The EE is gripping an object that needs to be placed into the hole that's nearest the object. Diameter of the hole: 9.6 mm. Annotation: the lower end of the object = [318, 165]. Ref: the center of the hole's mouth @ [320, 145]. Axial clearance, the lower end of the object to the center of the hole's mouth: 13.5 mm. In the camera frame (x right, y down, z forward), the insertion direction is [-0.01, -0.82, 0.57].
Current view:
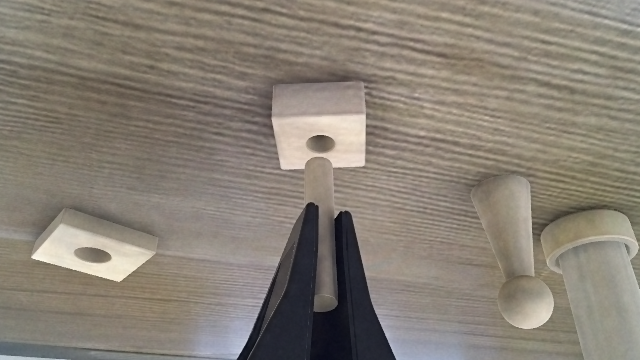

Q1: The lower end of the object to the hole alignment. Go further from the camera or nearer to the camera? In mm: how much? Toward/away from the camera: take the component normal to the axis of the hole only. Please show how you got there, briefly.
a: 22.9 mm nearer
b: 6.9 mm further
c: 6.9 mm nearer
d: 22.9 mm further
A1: Leading end at [318, 165], hole at [320, 145]
Gap along the axis ≈ 13.5 mm
Pushed straight in, it lands at [318, 132]
Its miss has a component of 13.0 px nearer to the camera
Scale that way ≈ 1.88 px/mm
Offset = 13.0 / 1.88 = 6.9 mm
Answer: b
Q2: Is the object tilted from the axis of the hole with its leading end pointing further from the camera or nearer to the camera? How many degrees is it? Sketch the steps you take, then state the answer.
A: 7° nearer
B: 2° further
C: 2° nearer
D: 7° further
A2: If it were straight, the object would be seen about 54° from end-on
It's seen about 47° from end-on
Its back end leans 54 - 47 = 7° nearer to the camera, so its leading end points further from the camera
Answer: D
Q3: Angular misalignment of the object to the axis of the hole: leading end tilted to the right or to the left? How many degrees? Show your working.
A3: Leading end at [318, 165]
30 mm back along its center line: [320, 244]
If it were straight, that would be at [319, 250]
The difference has a component of 1.1 px to the right
At about 3.56 px/mm, that's 1.1 / 3.56 = 0.3 mm
Its back end leans asin(0.3 / 30) = 1° that way, so its leading end points to the left
Answer: 1° left
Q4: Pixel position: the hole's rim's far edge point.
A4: [320, 153]
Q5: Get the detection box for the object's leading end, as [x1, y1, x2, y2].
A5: [304, 155, 332, 174]
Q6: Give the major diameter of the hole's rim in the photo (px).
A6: 29
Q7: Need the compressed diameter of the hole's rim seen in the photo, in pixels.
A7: 18
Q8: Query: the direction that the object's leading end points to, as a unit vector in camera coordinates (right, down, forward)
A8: [-0.02, -0.75, 0.66]
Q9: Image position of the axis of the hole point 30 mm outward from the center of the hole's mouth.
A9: [321, 221]
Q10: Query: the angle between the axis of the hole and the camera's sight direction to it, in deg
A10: 52
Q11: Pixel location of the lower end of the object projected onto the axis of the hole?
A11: [320, 177]
